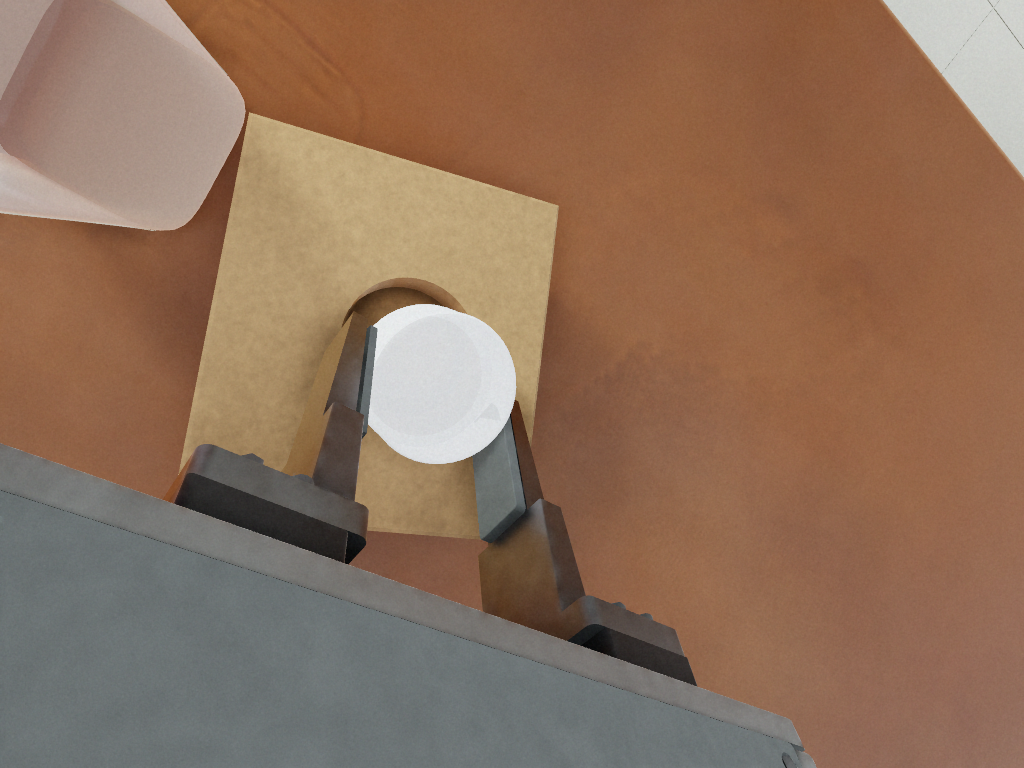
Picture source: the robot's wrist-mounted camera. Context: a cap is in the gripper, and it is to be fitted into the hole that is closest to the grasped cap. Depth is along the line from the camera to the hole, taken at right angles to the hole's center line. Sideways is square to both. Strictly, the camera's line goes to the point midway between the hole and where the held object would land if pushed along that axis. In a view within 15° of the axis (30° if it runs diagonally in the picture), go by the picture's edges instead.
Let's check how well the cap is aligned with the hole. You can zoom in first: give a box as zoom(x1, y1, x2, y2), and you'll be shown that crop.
zoom(260, 180, 600, 520)
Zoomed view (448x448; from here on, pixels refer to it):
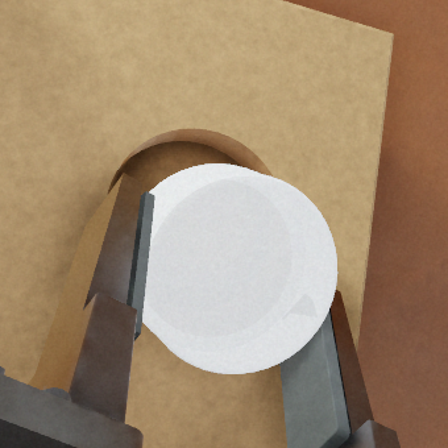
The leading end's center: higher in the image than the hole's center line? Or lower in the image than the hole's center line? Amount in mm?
lower, 9.6 mm
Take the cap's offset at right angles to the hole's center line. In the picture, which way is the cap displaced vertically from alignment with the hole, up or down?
Down
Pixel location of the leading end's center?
(217, 259)
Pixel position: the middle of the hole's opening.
(199, 218)
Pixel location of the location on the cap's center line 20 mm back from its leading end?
(245, 277)
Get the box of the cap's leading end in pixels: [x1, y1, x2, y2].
[121, 164, 305, 351]
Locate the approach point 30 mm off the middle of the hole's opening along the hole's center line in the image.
(236, 196)
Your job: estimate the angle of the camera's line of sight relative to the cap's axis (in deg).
19°
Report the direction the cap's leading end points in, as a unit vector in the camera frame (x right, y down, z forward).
[-0.40, -0.18, 0.90]
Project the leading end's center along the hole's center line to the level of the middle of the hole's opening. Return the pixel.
(205, 263)
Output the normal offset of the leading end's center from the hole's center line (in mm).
10.2 mm
